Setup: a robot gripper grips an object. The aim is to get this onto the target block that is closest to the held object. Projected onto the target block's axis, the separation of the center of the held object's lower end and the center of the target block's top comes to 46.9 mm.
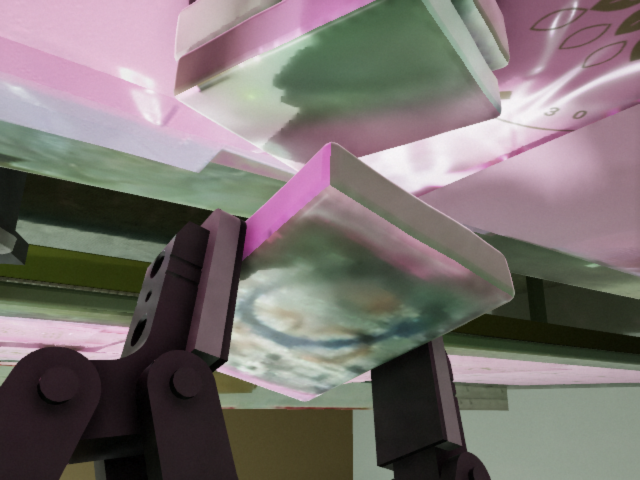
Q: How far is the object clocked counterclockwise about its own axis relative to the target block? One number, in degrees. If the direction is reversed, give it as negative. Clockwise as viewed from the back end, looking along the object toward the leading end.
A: 17
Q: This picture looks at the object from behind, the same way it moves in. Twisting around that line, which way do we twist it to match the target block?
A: Clockwise.
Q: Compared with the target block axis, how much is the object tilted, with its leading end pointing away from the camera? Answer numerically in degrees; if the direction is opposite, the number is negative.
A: 22
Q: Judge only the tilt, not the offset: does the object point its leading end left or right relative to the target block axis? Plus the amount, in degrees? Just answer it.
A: Right, 1 degree
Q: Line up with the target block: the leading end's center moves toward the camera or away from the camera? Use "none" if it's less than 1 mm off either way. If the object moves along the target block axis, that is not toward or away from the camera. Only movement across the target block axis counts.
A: Toward
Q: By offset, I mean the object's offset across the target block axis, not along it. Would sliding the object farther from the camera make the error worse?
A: Yes
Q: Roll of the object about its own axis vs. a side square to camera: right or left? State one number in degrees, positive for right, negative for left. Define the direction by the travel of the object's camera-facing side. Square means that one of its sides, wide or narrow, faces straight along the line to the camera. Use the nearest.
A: 36
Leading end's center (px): (316, 280)
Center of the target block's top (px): (340, 108)
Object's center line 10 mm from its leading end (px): (314, 312)
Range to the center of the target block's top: 14.8 cm
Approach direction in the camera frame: [0.02, -0.95, 0.31]
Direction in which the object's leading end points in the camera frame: [0.04, -0.76, 0.64]
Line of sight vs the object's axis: 54 degrees
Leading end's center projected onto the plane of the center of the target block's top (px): (319, 124)
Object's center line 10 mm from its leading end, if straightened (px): (315, 318)
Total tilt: 22 degrees
